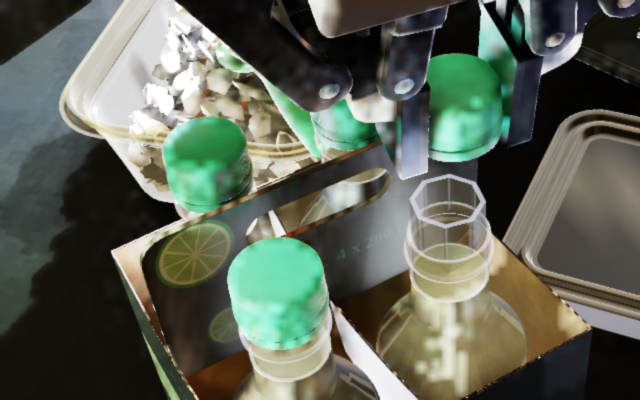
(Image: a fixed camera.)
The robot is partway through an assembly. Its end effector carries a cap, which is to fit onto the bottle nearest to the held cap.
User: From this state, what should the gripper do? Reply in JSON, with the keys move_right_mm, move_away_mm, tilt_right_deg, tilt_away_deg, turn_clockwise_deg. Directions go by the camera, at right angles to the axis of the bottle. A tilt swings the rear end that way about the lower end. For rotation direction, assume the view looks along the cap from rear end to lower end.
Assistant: {"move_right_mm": -2.5, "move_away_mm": -12.9, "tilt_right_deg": 2, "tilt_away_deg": -1, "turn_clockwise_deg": 0}

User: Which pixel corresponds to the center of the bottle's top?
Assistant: [447, 200]

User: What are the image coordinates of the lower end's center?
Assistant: [455, 131]

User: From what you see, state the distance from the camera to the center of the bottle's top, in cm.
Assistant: 29.9 cm

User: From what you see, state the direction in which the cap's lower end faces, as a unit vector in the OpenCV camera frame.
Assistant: [0.13, 0.71, 0.69]

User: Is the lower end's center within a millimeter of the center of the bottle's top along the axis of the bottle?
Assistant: No

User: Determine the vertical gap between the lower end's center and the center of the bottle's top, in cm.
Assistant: 1.38

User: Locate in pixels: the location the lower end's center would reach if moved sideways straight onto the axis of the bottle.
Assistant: [446, 164]

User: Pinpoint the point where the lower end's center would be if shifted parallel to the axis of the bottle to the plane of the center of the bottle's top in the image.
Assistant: [455, 167]
